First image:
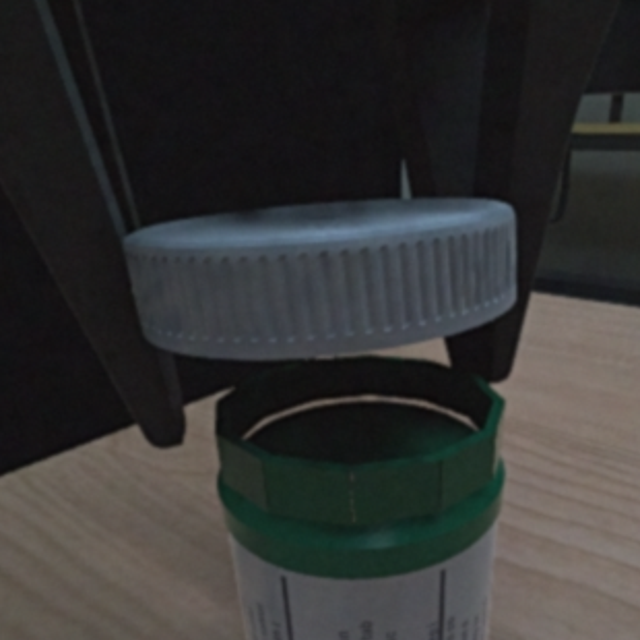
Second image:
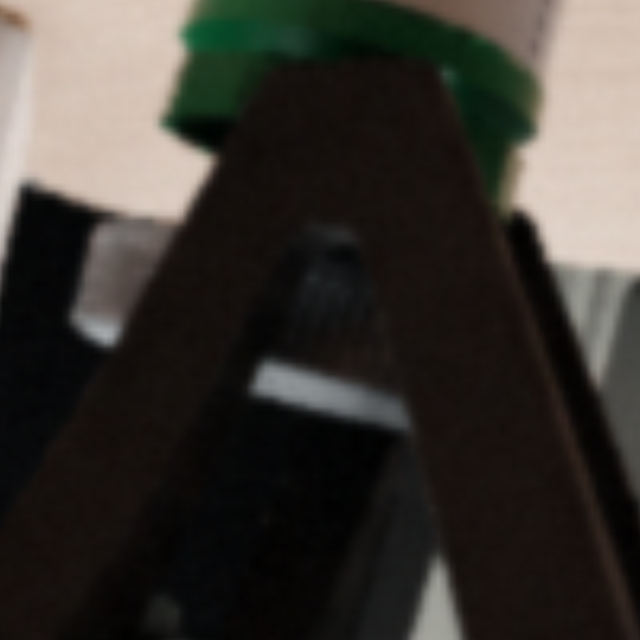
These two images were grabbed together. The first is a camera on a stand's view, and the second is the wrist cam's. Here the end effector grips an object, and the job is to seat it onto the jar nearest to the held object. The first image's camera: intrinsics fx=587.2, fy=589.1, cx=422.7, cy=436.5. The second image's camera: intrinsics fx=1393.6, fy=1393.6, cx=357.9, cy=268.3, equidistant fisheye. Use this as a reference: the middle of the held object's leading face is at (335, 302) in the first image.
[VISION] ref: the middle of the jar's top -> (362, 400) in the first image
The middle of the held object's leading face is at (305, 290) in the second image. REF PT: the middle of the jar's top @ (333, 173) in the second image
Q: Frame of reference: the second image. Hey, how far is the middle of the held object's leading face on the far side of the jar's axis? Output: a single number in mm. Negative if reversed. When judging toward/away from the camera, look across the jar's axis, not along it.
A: -2.7
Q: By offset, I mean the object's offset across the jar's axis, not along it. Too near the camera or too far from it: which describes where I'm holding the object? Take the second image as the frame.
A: Too near the camera.
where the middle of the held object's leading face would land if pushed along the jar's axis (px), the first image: (340, 398)
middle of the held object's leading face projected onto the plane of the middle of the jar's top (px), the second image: (340, 170)
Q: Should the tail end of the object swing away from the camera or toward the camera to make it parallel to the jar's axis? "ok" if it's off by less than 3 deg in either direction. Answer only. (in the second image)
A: away
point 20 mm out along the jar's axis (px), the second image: (276, 372)
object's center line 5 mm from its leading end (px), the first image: (329, 256)
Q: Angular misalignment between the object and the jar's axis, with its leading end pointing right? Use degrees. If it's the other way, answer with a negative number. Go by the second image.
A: -1
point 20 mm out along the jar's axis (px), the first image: (355, 228)
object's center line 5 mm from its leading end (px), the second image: (291, 341)
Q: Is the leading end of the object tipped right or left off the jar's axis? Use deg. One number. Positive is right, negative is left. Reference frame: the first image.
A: 4
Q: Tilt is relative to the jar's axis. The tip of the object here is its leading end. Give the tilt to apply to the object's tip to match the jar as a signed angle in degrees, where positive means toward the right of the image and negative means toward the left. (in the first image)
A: -4°
